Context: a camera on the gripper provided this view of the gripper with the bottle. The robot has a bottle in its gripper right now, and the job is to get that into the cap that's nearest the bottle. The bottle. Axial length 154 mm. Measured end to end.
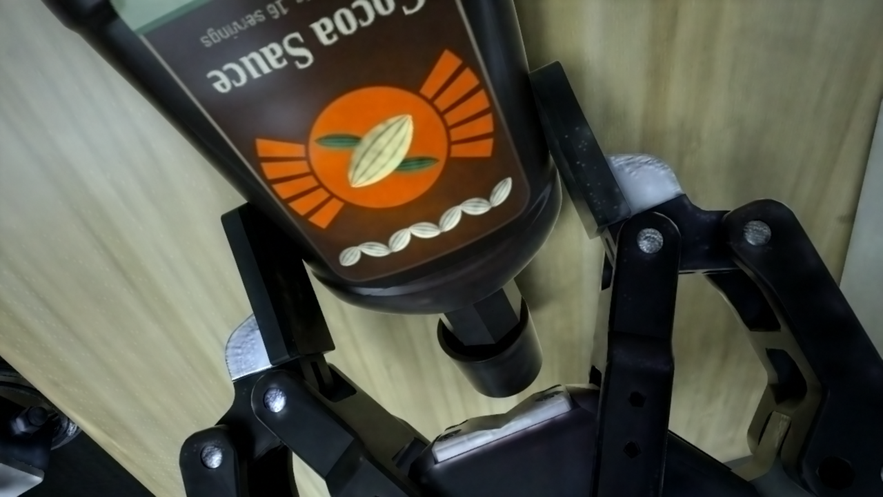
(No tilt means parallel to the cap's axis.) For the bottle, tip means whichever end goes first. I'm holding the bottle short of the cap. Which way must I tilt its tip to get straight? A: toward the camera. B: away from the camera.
A

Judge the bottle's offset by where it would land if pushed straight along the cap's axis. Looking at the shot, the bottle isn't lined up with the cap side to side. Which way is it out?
Right

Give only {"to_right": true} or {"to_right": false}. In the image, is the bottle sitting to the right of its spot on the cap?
{"to_right": true}

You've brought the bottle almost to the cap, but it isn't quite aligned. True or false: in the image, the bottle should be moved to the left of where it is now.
True
